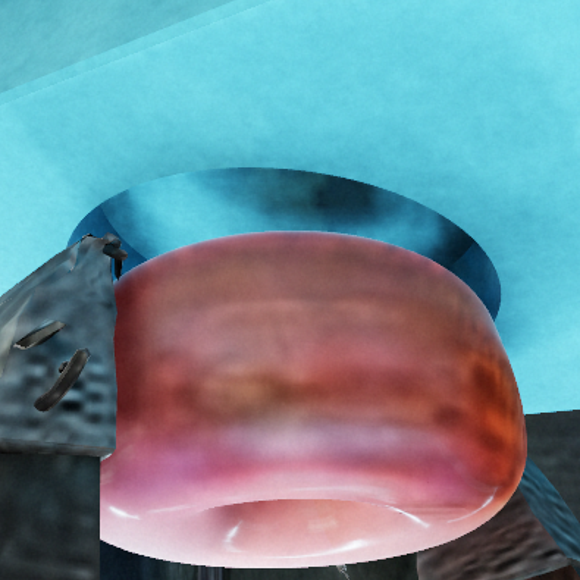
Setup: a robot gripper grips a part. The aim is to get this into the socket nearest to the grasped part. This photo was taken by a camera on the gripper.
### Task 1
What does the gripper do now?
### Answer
Swing the part's rear end 6° left, pivoting on its leading end. Then guide it straight in.
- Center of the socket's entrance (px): (278, 302)
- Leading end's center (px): (282, 321)
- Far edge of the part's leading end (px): (275, 391)
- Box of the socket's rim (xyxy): [64, 168, 501, 388]
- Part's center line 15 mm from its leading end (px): (286, 430)
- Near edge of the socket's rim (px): (289, 169)
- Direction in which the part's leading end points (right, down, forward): [-0.02, -0.74, 0.68]
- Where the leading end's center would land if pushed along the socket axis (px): (284, 302)
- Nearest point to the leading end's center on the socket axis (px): (276, 321)
